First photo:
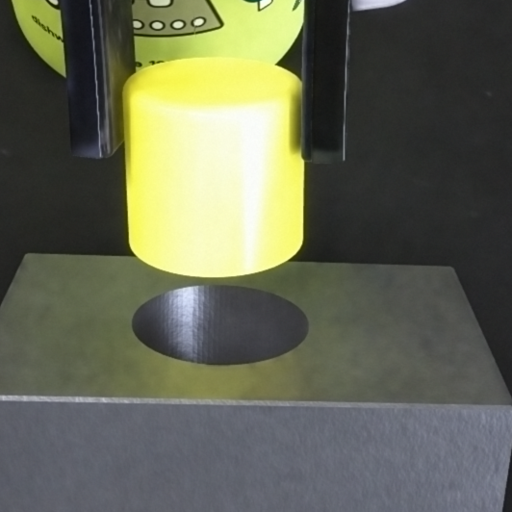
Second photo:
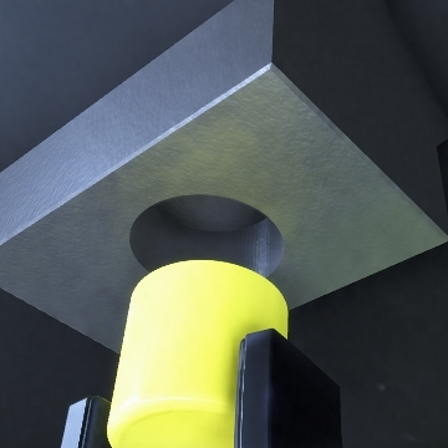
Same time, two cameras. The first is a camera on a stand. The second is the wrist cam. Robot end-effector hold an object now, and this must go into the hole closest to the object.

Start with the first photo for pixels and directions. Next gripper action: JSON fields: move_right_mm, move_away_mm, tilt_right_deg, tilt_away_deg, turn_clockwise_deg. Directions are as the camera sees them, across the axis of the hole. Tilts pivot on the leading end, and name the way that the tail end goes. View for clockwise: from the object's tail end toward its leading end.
{"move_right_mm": 1.3, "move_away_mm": -1.3, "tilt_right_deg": 2, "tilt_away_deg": 3, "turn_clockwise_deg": 0}
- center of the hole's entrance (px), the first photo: [221, 322]
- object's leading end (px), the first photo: [216, 238]
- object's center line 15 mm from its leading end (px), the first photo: [215, 159]
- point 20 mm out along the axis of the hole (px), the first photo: [224, 220]
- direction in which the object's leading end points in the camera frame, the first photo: [-0.03, 0.91, 0.42]
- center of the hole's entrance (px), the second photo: [206, 246]
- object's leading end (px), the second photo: [209, 311]
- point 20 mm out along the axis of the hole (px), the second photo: [198, 327]
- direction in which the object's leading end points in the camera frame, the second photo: [0.05, -0.72, 0.69]
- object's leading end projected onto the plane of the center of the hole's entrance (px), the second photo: [215, 247]
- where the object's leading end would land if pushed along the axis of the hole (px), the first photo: [214, 318]
